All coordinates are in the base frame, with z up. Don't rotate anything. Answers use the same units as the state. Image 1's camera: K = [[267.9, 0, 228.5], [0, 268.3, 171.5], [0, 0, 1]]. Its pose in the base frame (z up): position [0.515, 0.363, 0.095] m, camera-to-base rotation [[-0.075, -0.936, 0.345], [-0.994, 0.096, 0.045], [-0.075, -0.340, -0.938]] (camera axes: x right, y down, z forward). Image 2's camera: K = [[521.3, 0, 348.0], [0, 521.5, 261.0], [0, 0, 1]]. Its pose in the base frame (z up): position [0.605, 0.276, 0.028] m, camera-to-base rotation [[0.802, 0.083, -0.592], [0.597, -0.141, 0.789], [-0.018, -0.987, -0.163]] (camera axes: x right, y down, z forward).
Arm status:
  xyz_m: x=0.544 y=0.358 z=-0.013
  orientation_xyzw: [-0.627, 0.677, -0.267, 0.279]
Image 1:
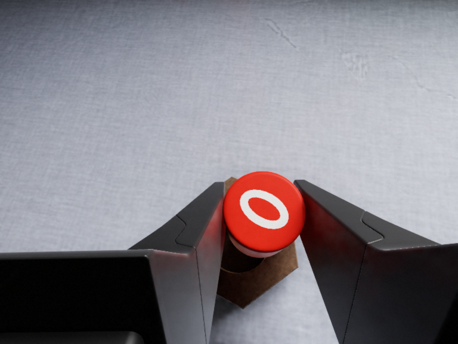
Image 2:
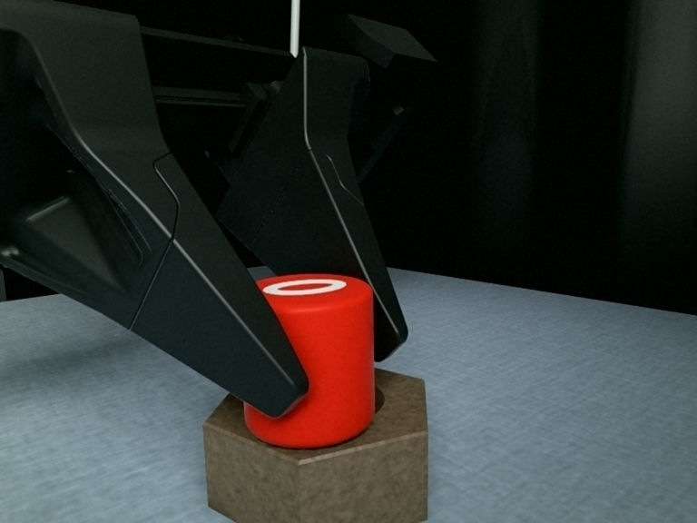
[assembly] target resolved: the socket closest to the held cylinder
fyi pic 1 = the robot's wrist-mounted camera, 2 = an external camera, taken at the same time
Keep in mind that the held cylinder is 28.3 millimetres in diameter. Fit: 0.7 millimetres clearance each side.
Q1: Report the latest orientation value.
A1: [-0.627, 0.677, -0.267, 0.279]

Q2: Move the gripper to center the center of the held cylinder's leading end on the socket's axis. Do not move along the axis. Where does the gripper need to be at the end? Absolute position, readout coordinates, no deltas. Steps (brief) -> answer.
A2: Now at x=0.544 y=0.358 z=-0.013
Move by x=-0.005 y=0.010 z=0.000
x: 0.544 - 0.005 = 0.539
y: 0.358 + 0.010 = 0.368
z: -0.013 + 0.000 = -0.013
Final answer: x=0.539 y=0.368 z=-0.013

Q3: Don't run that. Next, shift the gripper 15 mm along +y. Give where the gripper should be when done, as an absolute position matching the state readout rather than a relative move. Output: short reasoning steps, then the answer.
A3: Now at x=0.544 y=0.358 z=-0.013
Move by x=0.000 y=0.015 z=0.000
x: 0.544 + 0.000 = 0.544
y: 0.358 + 0.015 = 0.373
z: -0.013 + 0.000 = -0.013
Final answer: x=0.544 y=0.373 z=-0.013
